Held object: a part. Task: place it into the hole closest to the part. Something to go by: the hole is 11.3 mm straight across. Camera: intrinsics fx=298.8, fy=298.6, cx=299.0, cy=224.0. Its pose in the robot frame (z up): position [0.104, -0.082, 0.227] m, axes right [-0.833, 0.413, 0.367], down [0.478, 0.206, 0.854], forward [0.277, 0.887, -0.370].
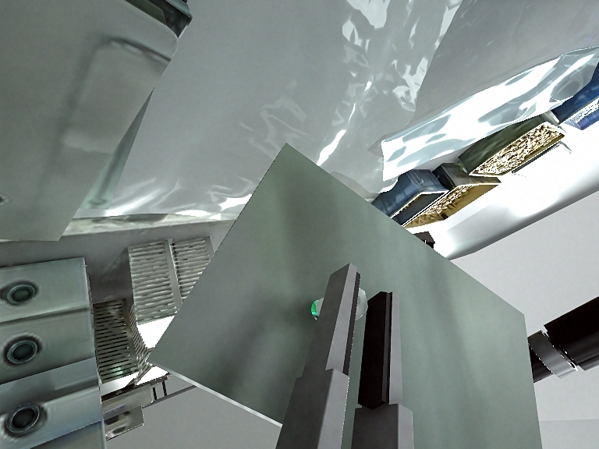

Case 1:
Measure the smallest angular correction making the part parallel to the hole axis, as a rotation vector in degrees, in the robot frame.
[2, -2, 2]
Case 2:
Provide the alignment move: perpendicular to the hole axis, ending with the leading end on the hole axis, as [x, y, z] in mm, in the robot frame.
[0.0, 0.0, 0.1]
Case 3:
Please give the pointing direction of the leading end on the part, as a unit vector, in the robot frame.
[0.82, 0.55, -0.15]
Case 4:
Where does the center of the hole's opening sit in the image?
(320, 310)
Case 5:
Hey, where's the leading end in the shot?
(324, 309)
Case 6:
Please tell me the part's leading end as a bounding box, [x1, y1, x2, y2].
[315, 298, 332, 320]
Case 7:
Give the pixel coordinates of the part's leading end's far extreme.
(331, 306)
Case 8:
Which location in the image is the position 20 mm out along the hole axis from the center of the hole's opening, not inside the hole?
(343, 302)
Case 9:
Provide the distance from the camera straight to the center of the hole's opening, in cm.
16.3 cm
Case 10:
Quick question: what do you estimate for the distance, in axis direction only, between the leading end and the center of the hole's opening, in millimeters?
3.4
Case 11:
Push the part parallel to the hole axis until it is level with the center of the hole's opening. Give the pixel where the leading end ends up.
(320, 310)
